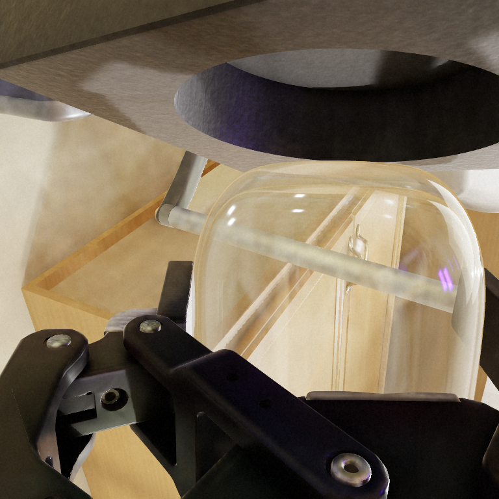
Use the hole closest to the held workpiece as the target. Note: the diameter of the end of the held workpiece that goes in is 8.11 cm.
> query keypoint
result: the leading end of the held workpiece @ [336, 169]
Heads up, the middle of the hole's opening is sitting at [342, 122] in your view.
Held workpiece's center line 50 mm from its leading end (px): [330, 337]
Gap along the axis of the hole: 7 mm

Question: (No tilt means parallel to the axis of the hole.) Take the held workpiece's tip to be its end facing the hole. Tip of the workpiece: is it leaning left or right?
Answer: Left.

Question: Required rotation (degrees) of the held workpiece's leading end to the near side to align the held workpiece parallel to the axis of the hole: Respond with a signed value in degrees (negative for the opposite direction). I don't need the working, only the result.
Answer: -6

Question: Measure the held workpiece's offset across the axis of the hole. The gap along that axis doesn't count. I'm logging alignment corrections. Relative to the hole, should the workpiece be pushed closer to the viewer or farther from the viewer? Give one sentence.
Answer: It should be pushed closer to the viewer.

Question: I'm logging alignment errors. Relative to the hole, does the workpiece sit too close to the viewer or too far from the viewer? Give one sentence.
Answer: It sits too far from the viewer.
